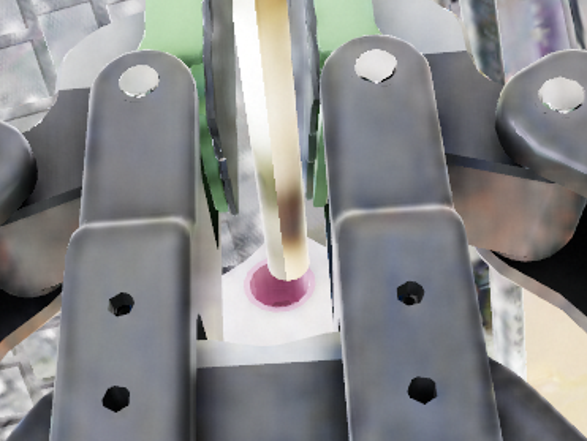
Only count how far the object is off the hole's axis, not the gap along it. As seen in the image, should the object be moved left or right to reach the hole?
Left
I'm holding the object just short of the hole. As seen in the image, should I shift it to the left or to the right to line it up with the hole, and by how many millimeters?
To the left, 2.5 mm
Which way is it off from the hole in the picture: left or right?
Right
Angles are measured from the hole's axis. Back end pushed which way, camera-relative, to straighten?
Away from the camera.
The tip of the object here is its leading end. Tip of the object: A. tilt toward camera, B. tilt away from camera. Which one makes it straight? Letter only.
A
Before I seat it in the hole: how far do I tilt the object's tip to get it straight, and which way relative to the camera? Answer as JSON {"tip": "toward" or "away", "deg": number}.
{"tip": "toward", "deg": 4}
